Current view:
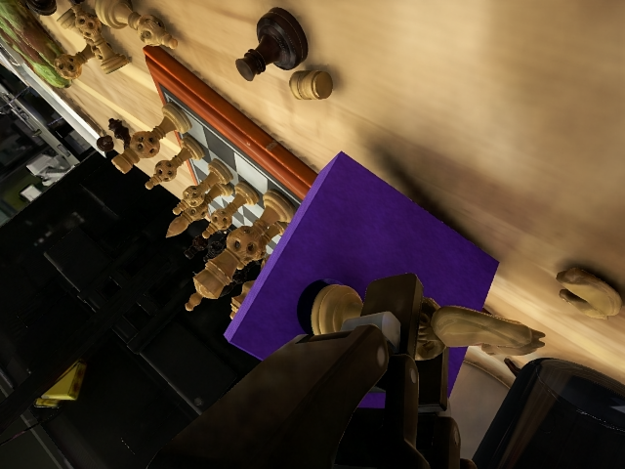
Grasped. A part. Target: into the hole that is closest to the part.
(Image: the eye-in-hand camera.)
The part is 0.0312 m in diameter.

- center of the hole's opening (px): x=327, y=310
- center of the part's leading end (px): x=333, y=316
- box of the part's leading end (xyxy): [309, 284, 353, 349]
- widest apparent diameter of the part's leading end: 65 px
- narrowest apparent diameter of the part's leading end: 44 px
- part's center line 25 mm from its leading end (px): x=374, y=321
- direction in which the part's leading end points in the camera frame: [-0.69, 0.09, 0.72]
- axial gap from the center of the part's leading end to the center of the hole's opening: 8.8 mm
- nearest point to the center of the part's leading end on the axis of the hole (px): x=333, y=310
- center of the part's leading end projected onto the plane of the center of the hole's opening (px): x=326, y=315
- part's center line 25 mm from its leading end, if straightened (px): x=354, y=319
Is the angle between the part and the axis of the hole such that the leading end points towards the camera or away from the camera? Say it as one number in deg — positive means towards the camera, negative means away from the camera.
+26
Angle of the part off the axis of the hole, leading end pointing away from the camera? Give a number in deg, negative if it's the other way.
-26
